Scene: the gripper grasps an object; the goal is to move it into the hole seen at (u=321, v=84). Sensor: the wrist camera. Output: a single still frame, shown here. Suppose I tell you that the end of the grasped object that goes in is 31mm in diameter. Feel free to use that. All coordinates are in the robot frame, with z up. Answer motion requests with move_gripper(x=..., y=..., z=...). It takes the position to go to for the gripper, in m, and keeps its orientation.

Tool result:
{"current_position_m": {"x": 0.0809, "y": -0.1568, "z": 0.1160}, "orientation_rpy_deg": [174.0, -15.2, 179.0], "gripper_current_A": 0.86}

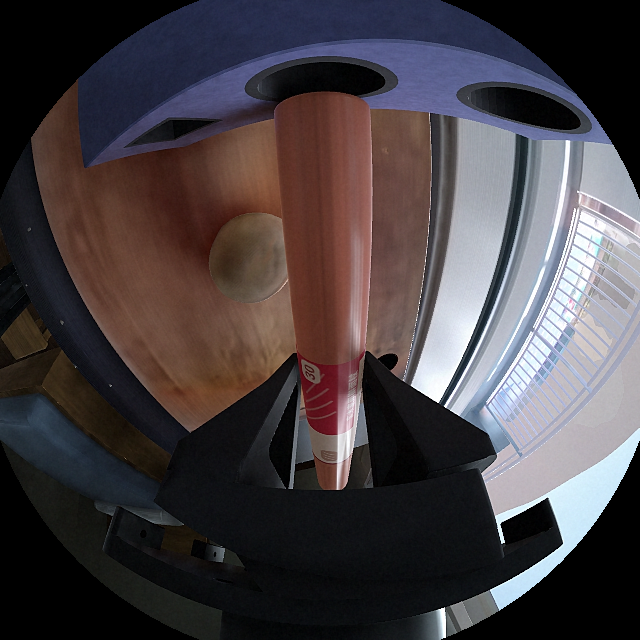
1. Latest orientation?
[174.0, -15.2, 179.0]

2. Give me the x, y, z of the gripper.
{"x": 0.0809, "y": -0.1568, "z": 0.1160}
